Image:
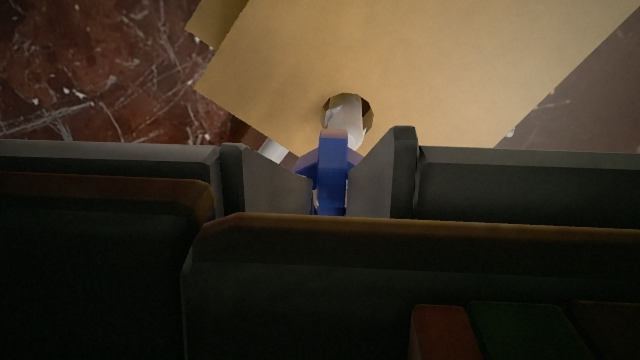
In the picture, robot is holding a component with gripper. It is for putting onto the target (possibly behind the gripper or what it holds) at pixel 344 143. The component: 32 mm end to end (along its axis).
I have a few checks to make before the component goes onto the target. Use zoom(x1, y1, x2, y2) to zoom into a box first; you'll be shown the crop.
zoom(250, 80, 450, 280)
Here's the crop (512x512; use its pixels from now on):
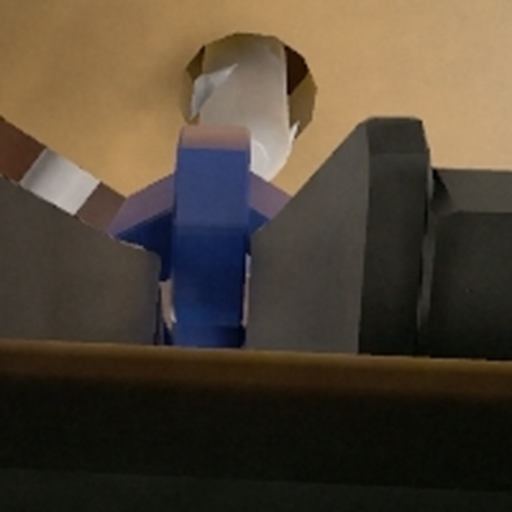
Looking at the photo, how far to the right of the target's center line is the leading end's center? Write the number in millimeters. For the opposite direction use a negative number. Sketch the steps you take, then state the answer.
Leading end at x=212, y=279, target at x=243, y=161
Gap along the axis ≈ 15.4 mm
Pushed straight on, it lands at x=216, y=196
Its miss has a component of 26.0 px to the left
Scale that way ≈ 10.14 px/mm
Offset = 26.0 / 10.14 = 2.6 mm
Final answer: -2.6
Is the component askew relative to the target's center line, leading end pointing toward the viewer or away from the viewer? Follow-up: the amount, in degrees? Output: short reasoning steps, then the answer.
If it were straight, the component would be seen about 32° from end-on
It's seen about 19° from end-on
Its tail end leans 32 - 19 = 13° toward the viewer, so its leading end points away from the viewer
Final answer: Away, 13°
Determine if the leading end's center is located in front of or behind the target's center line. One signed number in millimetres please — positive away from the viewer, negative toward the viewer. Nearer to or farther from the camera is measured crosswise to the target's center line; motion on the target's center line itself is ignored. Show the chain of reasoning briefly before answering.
Leading end at x=212, y=279, target at x=243, y=161
Gap along the axis ≈ 15.4 mm
Pushed straight on, it lands at x=216, y=196
Its miss has a component of 35.9 px away from the viewer
Scale that way ≈ 8.93 px/mm
Offset = 35.9 / 8.93 = 4.0 mm
Final answer: 4.0
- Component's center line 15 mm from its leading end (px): x=208, y=341
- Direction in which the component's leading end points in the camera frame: [0.05, -0.31, 0.95]
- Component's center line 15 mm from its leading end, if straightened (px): x=208, y=379
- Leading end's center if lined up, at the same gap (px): x=242, y=242
